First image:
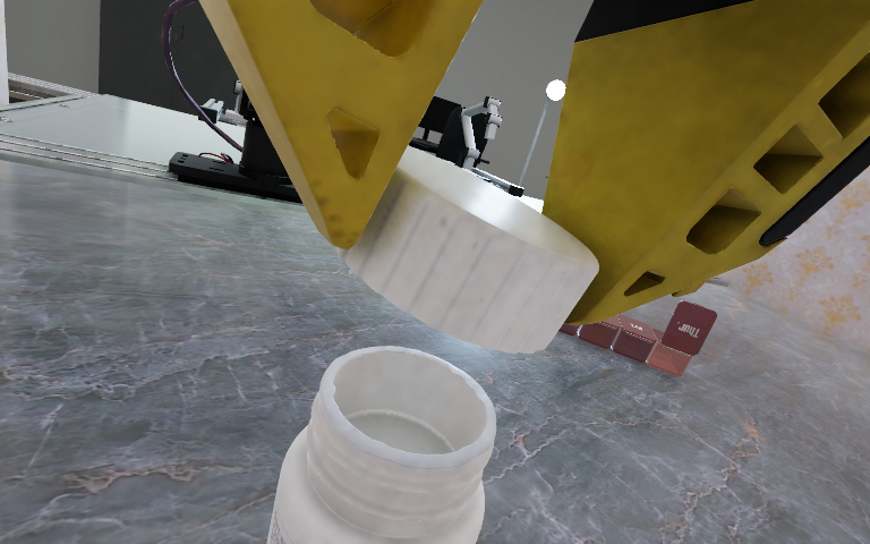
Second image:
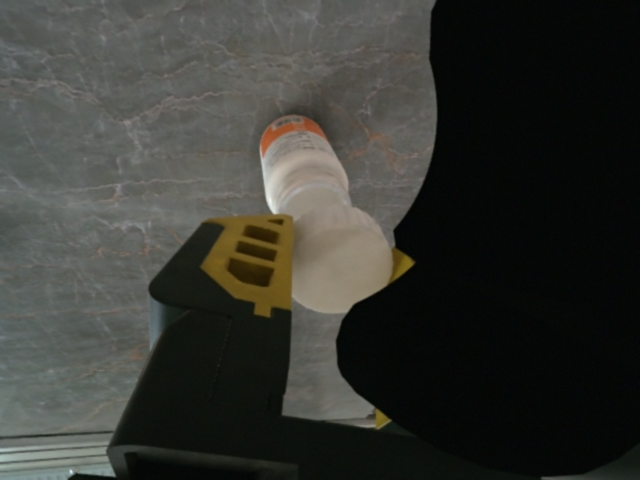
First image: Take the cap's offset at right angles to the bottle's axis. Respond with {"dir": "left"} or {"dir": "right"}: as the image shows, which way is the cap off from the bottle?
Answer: {"dir": "left"}

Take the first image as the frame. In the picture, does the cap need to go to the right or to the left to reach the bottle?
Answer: It needs to go to the right.

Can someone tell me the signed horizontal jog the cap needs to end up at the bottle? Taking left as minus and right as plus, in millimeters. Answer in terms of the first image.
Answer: +0.9 mm

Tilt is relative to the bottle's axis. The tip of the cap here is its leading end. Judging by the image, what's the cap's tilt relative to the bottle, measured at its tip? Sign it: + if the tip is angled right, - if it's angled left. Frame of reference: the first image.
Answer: -11°

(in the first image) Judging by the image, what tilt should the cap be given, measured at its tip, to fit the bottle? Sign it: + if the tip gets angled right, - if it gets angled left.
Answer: 11°

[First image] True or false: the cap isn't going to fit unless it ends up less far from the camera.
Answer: False

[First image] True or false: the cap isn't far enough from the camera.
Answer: True

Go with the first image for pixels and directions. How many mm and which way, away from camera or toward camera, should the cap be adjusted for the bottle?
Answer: 2.5 mm away from the camera.
